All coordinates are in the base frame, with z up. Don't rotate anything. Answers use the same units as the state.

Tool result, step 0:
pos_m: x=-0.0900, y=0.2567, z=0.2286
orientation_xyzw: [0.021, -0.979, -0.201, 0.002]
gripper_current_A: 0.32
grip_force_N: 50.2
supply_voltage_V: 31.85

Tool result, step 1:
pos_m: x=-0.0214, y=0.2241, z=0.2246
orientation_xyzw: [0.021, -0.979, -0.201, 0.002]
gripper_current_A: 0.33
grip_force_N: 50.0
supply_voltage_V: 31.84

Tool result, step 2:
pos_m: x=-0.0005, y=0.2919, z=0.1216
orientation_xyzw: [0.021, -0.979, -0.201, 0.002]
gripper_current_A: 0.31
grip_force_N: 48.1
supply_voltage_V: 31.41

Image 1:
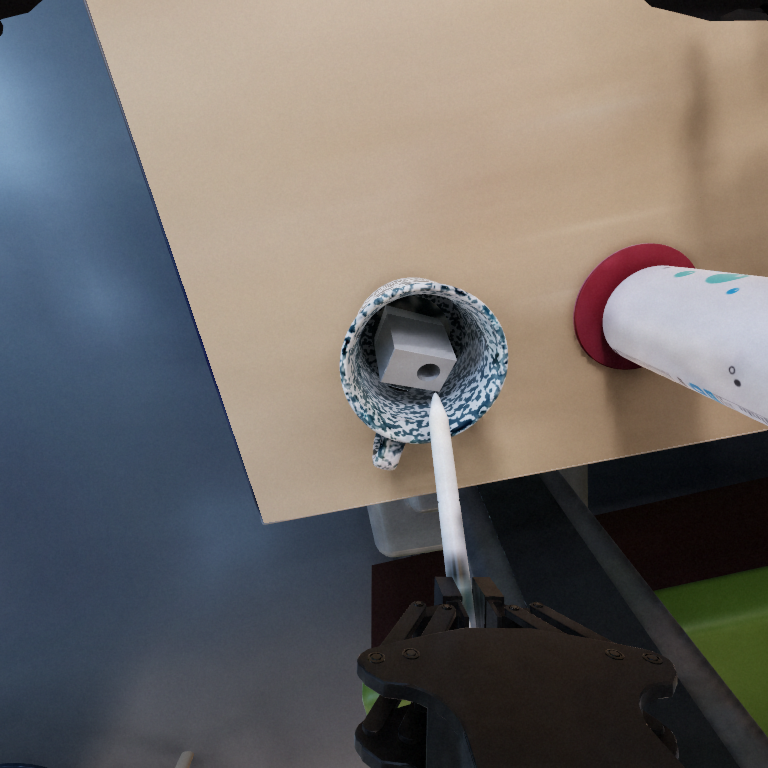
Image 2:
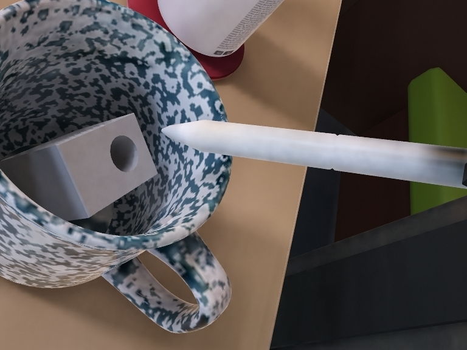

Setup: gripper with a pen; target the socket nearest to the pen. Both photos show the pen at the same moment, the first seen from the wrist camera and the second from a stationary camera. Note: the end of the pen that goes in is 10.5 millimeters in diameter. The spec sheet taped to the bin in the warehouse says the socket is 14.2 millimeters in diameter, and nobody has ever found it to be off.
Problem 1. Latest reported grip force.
48.1 N
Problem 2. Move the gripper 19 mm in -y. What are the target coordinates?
x=-0.0005, y=0.2729, z=0.1216
